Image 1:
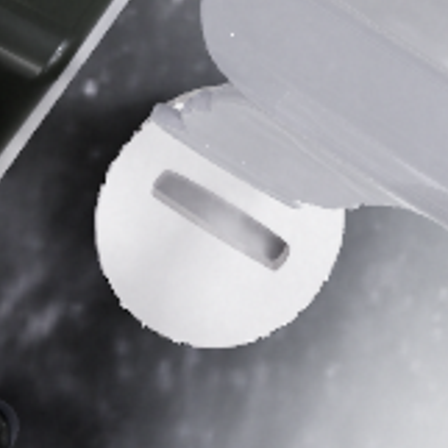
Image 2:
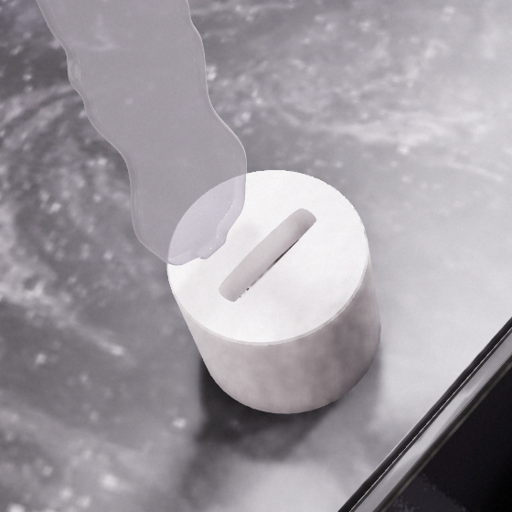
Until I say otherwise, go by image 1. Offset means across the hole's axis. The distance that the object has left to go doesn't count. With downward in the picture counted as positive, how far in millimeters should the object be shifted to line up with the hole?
+10.8 mm
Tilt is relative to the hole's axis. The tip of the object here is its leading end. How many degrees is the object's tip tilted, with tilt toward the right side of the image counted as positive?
-9°
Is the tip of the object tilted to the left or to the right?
The tip is tilted to the left.
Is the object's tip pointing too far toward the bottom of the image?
Yes
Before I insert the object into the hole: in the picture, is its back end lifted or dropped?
Lifted
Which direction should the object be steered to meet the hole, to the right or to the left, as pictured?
It should be steered to the right.
